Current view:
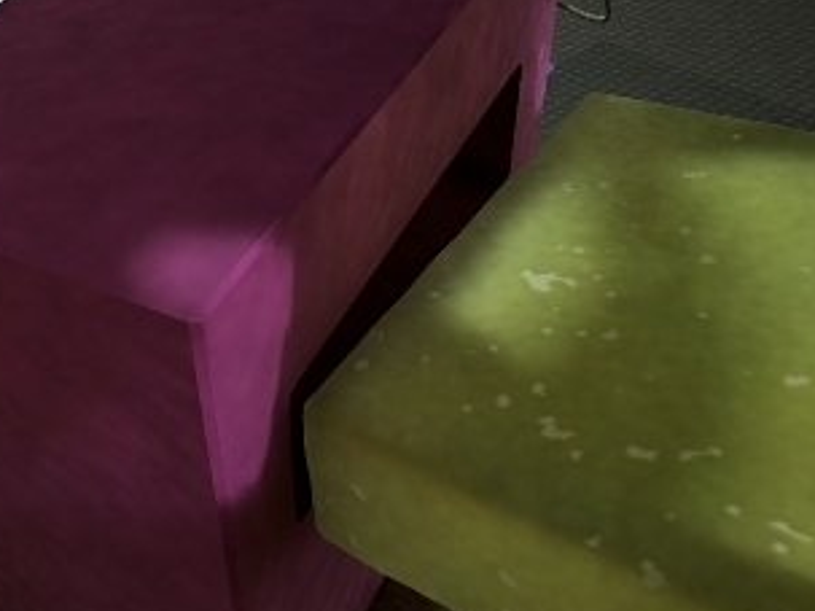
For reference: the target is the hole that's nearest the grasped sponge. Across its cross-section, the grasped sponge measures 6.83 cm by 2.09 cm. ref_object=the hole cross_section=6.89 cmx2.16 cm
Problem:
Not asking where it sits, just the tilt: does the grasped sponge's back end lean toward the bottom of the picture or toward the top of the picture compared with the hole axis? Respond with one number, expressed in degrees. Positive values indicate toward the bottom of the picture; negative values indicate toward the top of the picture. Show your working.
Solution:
Leading end at x=460, y=287
30 mm back along its center line: x=741, y=381
If it were straight, that would be at x=747, y=369
The difference has a component of 13.7 px toward the bottom of the picture
At about 9.78 px/mm, that's 13.7 / 9.78 = 1.4 mm
Its back end leans asin(1.4 / 30) = 3° that way, so its leading end points toward the top of the picture
Final answer: 3
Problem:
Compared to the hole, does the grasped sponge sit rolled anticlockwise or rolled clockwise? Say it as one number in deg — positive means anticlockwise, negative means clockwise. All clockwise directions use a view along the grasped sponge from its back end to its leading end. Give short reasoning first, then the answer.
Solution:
Across its leading end, its midline runs from x=459, y=348 to x=462, y=218
Matched to the hole, that would run from x=460, y=348 to x=461, y=218
So it's rolled about 0°
Final answer: 0
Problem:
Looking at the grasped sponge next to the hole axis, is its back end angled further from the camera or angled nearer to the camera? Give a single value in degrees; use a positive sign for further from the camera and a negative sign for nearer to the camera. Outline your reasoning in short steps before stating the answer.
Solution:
If it were straight, the grasped sponge would be seen about 78° from end-on
It's seen about 70° from end-on
Its back end leans 78 - 70 = 8° nearer to the camera, so its leading end points further from the camera
Final answer: -8
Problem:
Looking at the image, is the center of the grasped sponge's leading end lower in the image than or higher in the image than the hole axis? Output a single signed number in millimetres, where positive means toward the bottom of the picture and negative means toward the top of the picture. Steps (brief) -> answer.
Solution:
Leading end at x=460, y=287, hole at x=423, y=265
Gap along the axis ≈ 4.7 mm
Pushed straight in, it lands at x=423, y=276
Its miss has a component of 10.4 px toward the bottom of the picture
Scale that way ≈ 8.16 px/mm
Offset = 10.4 / 8.16 = 1.3 mm
Final answer: 1.3
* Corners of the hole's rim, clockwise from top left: x=523, y=56, x=508, y=184, x=297, y=530, x=287, y=396
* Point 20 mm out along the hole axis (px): x=598, y=314
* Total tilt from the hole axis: 8°
